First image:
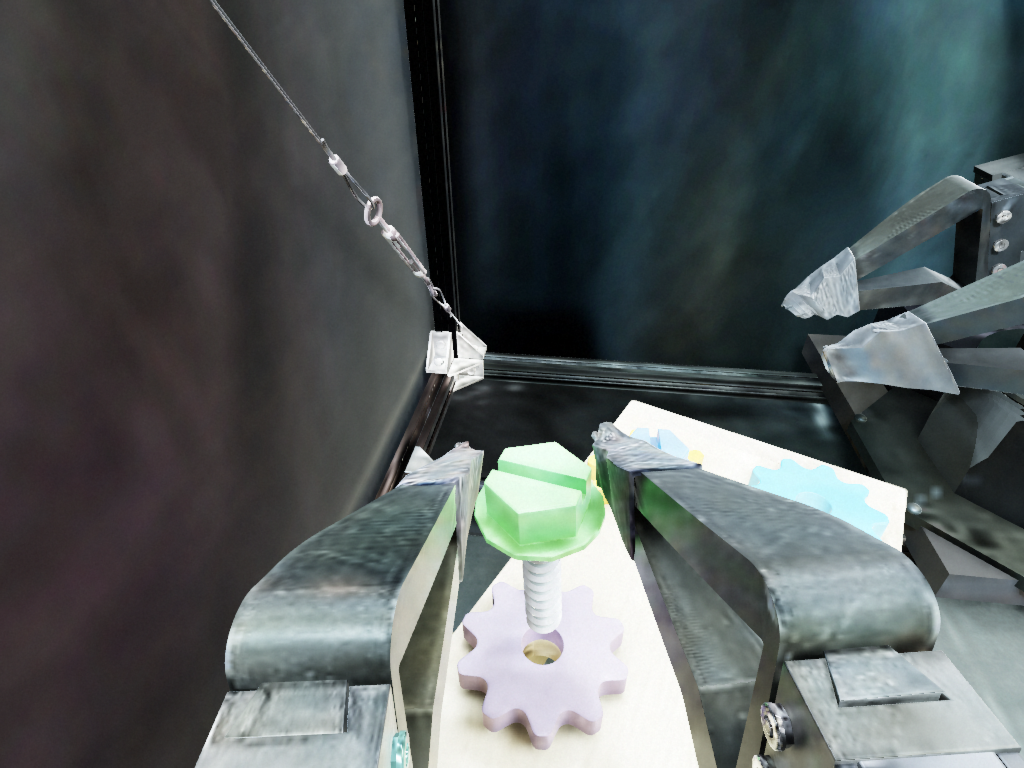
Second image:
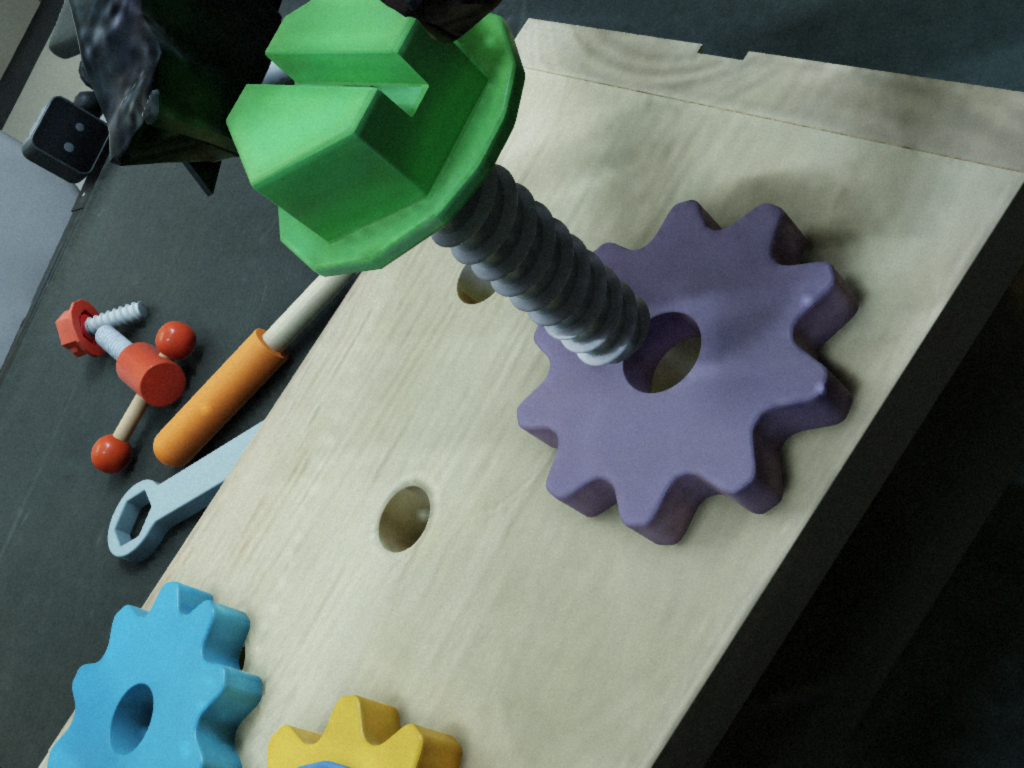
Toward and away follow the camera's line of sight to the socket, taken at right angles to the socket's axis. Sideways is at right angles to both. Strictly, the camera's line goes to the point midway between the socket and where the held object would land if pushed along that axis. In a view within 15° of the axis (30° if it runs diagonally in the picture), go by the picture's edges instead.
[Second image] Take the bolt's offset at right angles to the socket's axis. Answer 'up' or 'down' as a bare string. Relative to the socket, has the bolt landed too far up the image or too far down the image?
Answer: down
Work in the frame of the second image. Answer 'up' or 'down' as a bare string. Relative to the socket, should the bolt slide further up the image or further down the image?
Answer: up
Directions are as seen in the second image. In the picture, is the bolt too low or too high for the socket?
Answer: It's too low in the picture.
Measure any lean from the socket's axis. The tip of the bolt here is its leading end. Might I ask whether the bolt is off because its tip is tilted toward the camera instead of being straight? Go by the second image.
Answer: No
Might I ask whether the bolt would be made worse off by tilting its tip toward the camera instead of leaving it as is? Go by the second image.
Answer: No
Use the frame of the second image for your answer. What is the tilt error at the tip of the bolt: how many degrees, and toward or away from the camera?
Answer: 2° away from the camera
